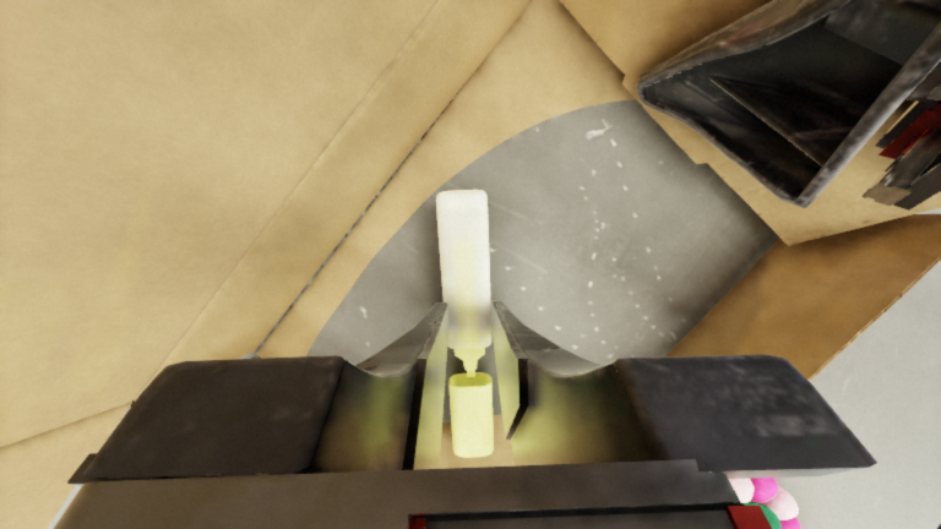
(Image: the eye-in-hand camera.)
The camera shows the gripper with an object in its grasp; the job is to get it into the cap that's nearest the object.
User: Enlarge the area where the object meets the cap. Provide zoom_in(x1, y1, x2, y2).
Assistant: zoom_in(400, 300, 530, 430)
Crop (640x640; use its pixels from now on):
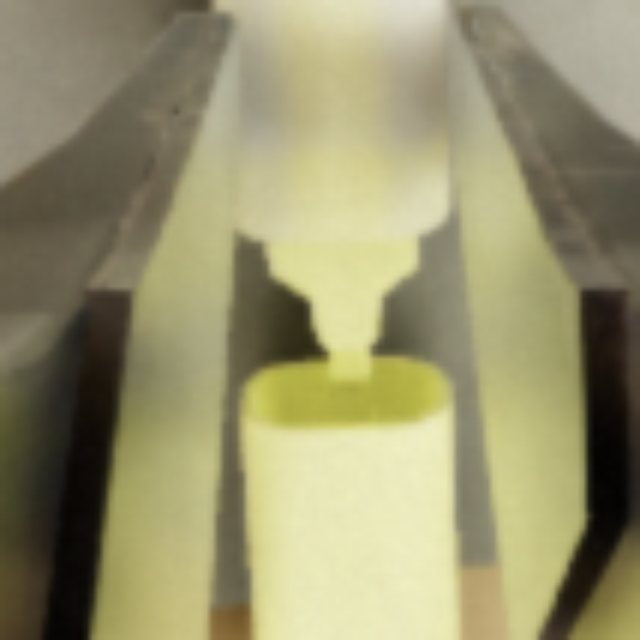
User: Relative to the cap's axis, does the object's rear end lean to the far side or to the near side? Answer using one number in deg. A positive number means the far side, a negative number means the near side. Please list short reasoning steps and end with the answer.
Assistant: If it were straight, the object would be seen about 63° from end-on
It's seen about 50° from end-on
Its rear end leans 63 - 50 = 13° to the near side, so its leading end points to the far side
Answer: -13
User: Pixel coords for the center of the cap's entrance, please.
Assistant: (346,392)
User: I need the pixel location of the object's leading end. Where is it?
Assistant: (349,374)
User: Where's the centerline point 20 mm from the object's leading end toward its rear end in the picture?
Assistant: (342,223)
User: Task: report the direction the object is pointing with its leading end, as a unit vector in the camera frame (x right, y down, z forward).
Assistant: [0.04, 0.94, 0.33]
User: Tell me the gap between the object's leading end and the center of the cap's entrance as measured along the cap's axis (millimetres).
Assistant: 2.0
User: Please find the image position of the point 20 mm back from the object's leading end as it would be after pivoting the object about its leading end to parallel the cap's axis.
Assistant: (342,203)
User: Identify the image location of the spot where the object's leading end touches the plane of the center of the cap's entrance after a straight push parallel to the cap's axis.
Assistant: (350,391)
